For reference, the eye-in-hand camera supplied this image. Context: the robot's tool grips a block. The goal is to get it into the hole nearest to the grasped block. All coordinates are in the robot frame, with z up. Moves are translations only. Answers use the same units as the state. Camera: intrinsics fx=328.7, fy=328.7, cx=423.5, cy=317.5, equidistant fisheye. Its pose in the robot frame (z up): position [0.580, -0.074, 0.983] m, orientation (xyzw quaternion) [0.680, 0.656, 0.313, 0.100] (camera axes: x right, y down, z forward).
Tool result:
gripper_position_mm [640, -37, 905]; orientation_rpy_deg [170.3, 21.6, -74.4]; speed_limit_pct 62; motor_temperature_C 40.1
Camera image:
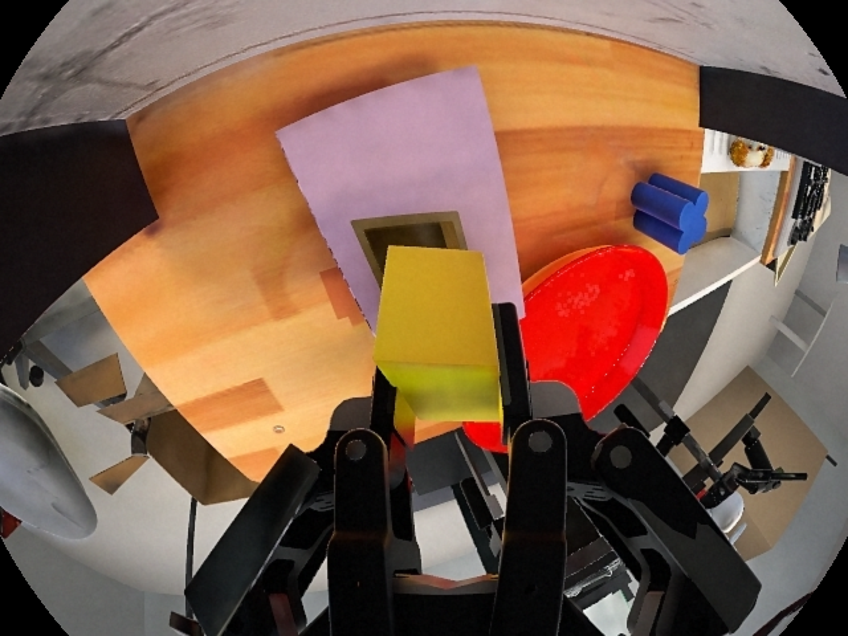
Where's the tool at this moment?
[640, -37, 905]

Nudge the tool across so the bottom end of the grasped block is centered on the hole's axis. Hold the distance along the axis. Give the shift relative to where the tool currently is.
[-1, -4, 0]
